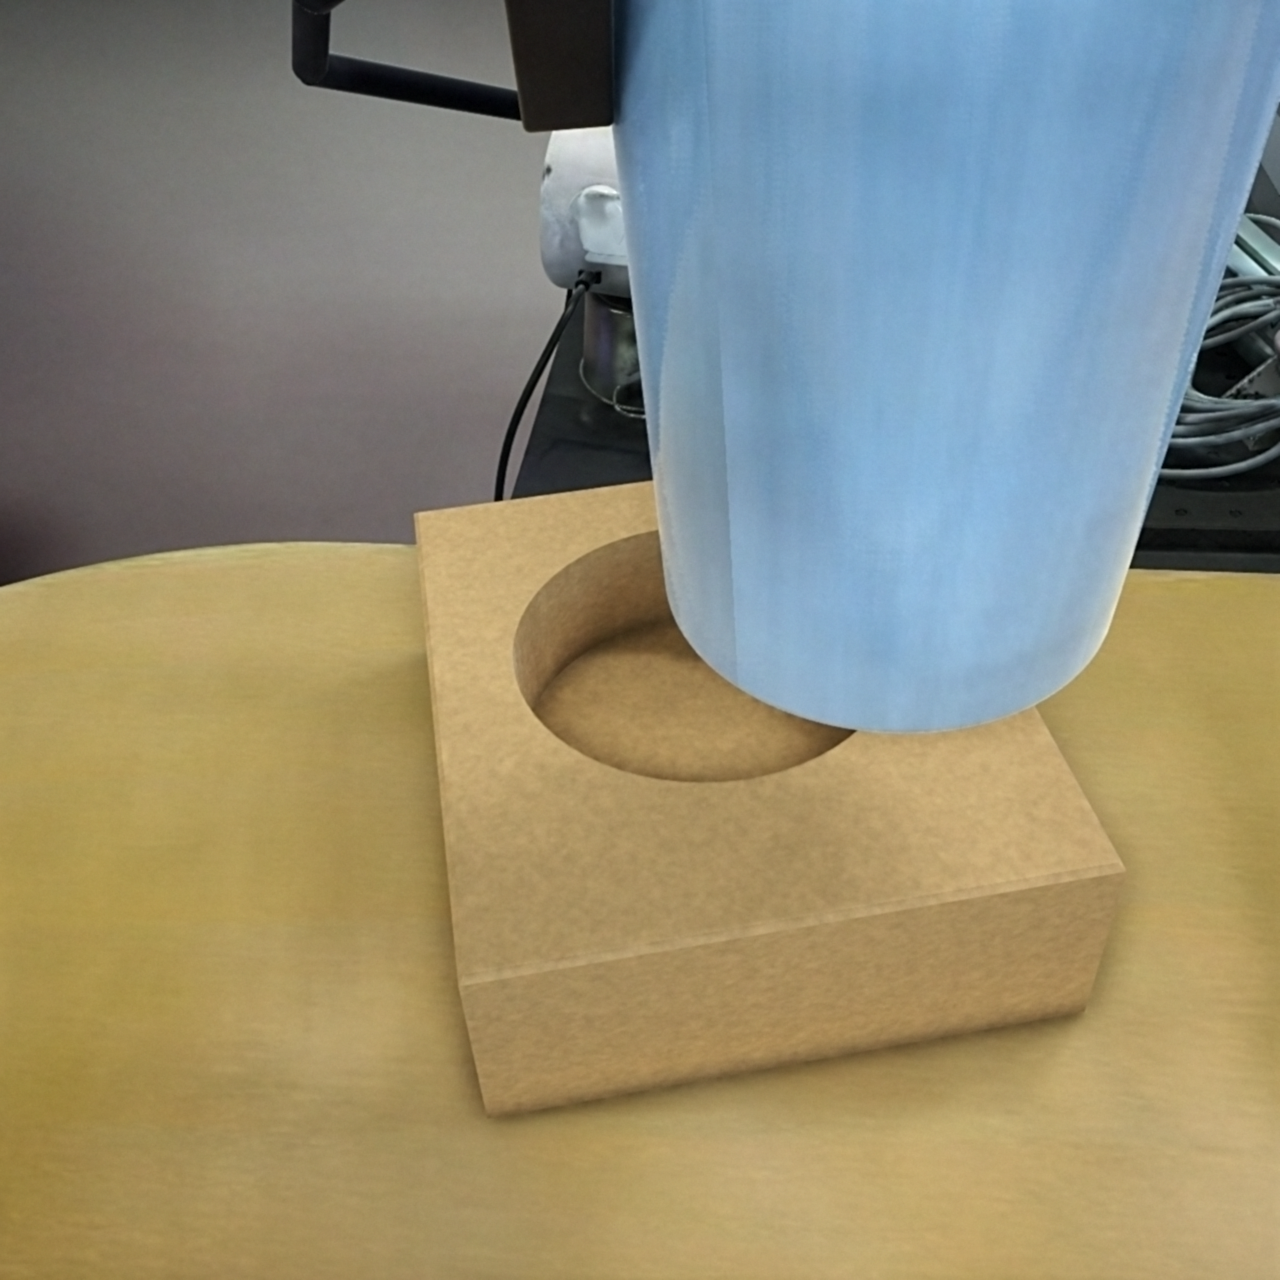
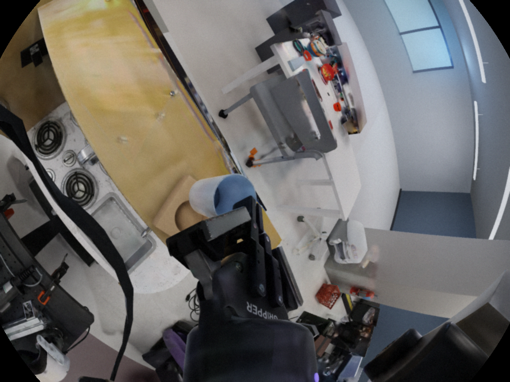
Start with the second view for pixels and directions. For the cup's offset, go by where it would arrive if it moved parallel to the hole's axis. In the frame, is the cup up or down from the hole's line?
It's up from the line in the frame.
